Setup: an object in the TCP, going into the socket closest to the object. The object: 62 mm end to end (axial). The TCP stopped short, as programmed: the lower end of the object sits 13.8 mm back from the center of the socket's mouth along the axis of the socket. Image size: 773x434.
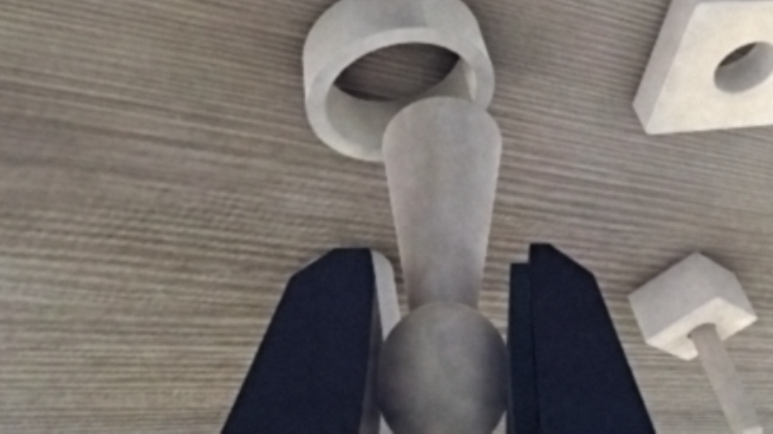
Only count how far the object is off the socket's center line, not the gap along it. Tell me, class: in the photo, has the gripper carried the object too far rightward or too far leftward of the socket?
It has carried it too far rightward.

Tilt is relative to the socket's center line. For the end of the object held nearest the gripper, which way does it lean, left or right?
left

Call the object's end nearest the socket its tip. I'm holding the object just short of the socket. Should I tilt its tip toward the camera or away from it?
Toward the camera.

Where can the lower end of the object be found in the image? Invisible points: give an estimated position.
[442, 144]

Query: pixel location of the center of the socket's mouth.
[403, 100]

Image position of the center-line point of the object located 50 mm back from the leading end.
[443, 363]

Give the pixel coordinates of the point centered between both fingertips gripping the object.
[444, 287]

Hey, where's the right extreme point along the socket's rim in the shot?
[477, 82]

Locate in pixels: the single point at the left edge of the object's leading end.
[383, 152]

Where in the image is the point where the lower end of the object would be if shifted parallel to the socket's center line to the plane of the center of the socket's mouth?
[430, 95]
